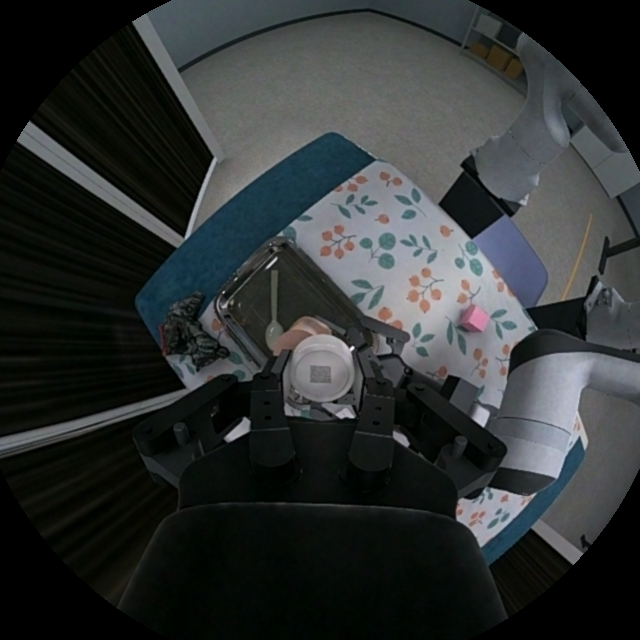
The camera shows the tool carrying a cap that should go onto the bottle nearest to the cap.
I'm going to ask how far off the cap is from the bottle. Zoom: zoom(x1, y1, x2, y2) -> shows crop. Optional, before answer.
zoom(270, 260, 430, 420)
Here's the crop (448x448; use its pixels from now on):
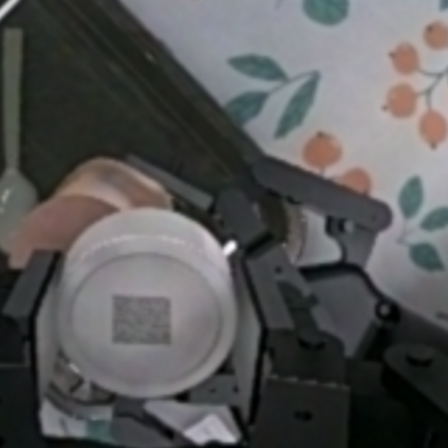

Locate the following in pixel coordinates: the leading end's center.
(146, 288)

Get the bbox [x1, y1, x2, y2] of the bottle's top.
[9, 194, 144, 330]

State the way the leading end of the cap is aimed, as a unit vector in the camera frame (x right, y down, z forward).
[0.02, -0.26, 0.96]

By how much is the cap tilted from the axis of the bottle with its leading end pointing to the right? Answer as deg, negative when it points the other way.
-0.7

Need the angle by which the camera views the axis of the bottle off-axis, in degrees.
8.0

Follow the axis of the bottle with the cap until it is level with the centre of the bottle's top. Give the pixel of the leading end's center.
(148, 282)

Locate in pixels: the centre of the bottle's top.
(76, 263)

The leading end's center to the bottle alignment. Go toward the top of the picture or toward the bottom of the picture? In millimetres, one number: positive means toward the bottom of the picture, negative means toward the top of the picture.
-5.2

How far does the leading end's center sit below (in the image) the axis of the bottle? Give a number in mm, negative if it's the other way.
+5.2

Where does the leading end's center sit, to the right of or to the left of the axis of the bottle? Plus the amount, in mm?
19.3 mm right

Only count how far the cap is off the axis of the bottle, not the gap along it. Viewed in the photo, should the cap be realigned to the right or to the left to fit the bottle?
Left

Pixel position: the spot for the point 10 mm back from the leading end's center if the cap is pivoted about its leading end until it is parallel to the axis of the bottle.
(145, 292)

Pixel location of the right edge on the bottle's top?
(145, 263)

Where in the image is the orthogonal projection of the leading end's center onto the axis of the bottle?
(66, 266)

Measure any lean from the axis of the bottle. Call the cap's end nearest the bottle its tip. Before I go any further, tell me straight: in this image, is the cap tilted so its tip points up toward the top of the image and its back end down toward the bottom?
Yes

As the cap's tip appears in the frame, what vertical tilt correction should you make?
Tip tilted down
